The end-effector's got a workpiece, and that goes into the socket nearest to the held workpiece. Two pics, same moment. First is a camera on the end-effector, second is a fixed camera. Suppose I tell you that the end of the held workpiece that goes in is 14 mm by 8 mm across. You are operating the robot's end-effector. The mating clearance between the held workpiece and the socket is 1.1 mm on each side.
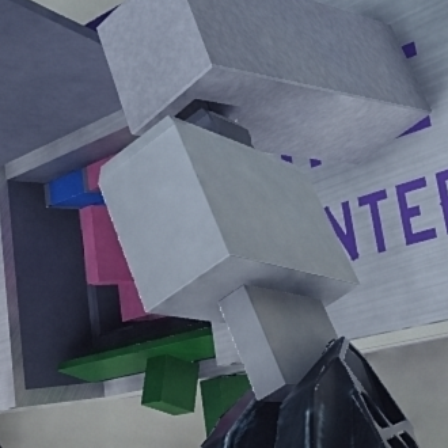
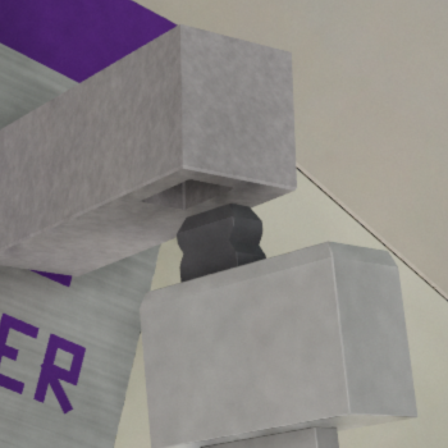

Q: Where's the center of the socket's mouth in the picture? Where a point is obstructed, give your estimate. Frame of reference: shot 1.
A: (207, 116)
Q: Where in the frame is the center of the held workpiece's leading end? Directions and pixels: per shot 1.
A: (208, 120)
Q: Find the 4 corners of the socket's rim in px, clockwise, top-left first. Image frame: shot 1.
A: (163, 125), (195, 98), (250, 108), (218, 133)
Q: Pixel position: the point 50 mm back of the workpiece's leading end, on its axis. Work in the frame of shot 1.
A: (309, 348)
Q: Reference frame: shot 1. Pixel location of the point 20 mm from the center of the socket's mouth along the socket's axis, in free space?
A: (238, 202)
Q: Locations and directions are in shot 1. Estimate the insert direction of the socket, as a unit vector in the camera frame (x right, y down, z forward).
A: [-0.33, -0.84, 0.42]
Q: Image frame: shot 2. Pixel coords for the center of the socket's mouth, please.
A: (186, 194)
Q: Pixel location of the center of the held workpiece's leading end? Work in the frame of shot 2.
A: (217, 211)
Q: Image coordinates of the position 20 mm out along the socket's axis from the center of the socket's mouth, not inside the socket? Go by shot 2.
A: (188, 302)
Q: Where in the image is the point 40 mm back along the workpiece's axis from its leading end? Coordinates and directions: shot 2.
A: (239, 435)
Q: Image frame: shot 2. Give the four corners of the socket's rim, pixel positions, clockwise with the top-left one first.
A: (139, 201), (189, 179), (236, 188), (184, 209)
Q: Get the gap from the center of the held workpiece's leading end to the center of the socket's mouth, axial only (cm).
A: 0.37 cm
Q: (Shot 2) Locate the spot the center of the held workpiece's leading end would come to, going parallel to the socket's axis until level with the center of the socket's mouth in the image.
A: (216, 191)
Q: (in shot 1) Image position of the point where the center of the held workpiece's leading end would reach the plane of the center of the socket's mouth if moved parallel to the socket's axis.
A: (202, 105)
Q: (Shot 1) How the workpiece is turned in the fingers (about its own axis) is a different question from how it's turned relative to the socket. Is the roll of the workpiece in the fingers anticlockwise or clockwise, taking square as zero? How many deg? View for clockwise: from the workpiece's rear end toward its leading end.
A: 0 degrees
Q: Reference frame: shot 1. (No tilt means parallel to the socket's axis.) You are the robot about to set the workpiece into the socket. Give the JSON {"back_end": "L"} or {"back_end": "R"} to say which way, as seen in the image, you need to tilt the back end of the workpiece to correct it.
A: {"back_end": "L"}
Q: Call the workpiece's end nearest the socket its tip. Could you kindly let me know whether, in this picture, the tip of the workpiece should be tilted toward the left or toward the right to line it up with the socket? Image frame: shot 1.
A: The tip should be tilted toward the right.
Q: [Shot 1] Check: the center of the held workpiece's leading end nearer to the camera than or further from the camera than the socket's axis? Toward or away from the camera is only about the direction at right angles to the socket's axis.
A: Nearer
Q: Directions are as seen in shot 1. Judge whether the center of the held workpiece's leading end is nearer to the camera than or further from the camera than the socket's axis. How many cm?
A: Nearer, 0.57 cm
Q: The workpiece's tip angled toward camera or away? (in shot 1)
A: away
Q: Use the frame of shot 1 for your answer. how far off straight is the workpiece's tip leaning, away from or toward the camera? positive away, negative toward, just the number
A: +3°
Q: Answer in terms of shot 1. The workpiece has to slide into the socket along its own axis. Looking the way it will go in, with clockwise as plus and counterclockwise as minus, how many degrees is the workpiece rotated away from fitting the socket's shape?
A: +11°
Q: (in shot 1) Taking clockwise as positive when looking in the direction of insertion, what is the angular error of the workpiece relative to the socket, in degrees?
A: 11°
